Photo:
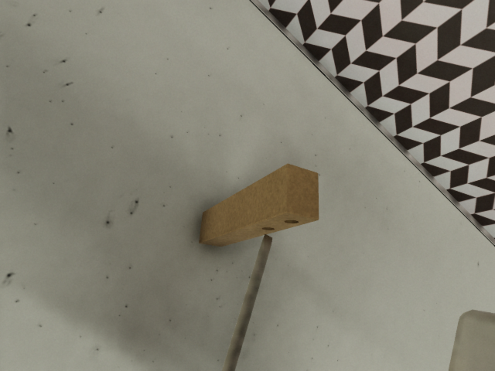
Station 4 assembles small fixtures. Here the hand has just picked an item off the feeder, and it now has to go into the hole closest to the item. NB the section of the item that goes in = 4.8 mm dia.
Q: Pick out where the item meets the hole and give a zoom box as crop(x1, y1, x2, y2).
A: crop(220, 200, 320, 300)
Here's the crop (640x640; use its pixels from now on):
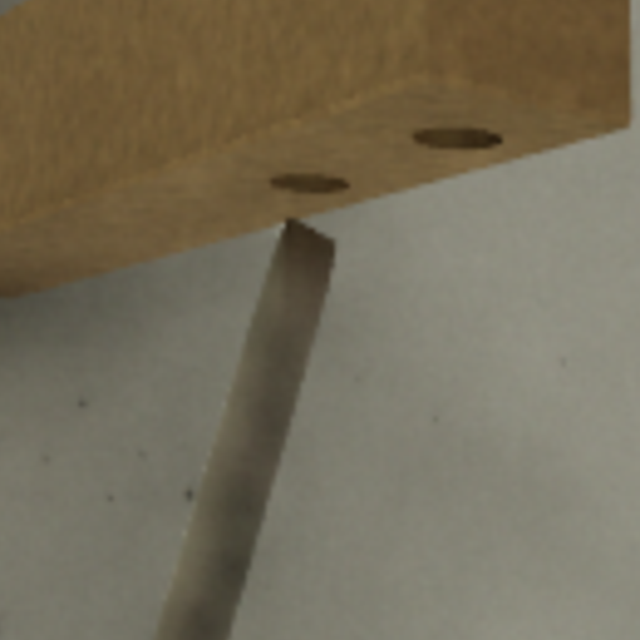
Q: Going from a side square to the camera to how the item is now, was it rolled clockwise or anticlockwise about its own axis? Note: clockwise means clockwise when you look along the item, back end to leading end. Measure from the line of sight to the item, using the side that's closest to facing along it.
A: clockwise
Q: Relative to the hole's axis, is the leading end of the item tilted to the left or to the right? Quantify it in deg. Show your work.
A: Leading end at [312, 230]
20 mm back along its center line: [231, 502]
If it were straight, that would be at [299, 521]
The difference has a component of 68.9 px to the left
At about 14.72 px/mm, that's 68.9 / 14.72 = 4.7 mm
Its back end leans asin(4.7 / 20) = 14° that way, so its leading end points to the right
=> 14 degrees right
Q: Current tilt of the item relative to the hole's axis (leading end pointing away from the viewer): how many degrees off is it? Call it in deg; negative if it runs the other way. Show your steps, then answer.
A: If it were straight, the item would be seen about 78° from end-on
It's seen about 70° from end-on
Its back end leans 78 - 70 = 8° toward the viewer, so its leading end points away from the viewer
=> +8
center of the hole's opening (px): [308, 183]
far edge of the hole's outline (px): [308, 192]
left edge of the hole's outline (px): [268, 181]
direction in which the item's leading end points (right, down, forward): [0.31, -0.83, 0.46]
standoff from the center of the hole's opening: 3.3 mm
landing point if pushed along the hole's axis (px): [314, 184]
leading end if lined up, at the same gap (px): [306, 229]
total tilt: 16 degrees
